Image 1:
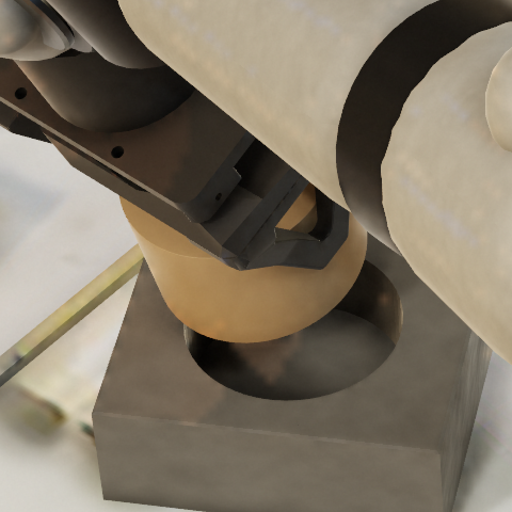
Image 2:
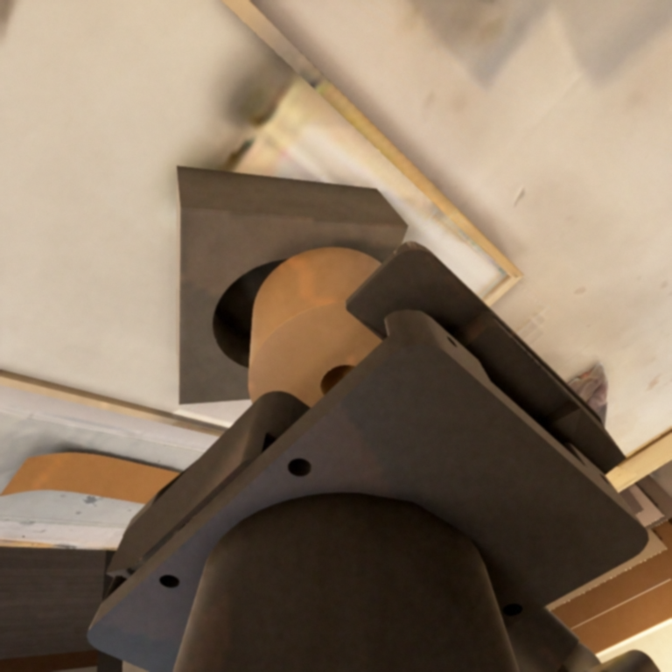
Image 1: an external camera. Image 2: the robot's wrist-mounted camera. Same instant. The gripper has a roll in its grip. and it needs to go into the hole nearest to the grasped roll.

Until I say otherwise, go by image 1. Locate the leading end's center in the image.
(262, 254)
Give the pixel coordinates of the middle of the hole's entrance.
(293, 320)
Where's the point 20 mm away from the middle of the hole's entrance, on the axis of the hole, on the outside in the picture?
(289, 275)
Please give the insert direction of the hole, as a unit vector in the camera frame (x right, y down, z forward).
[0.05, 0.70, 0.71]
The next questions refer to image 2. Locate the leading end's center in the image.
(329, 317)
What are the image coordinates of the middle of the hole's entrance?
(287, 320)
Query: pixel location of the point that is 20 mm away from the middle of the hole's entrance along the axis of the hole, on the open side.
(296, 349)
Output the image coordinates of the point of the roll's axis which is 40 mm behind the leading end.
(341, 371)
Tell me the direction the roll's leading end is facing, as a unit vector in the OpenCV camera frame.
[-0.13, -0.54, 0.83]
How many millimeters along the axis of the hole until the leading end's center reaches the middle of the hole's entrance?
13 mm
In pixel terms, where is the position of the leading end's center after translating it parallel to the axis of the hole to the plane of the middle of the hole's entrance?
(321, 300)
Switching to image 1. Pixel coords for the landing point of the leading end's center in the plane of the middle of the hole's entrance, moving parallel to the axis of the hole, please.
(265, 283)
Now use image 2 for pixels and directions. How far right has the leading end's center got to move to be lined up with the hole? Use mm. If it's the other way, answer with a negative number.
-19
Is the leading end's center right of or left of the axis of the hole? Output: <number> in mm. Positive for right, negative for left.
19
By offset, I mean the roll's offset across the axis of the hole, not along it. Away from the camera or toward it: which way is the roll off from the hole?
toward
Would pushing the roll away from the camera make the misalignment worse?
No
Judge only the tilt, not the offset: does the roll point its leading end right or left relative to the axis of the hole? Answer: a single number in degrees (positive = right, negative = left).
7
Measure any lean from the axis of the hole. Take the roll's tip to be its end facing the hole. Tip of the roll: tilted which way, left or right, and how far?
7° to the right
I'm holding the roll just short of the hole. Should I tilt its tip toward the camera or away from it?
Toward the camera.
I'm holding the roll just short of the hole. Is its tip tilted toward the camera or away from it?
Away from the camera.
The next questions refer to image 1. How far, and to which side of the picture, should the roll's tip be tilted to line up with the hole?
11° to the left
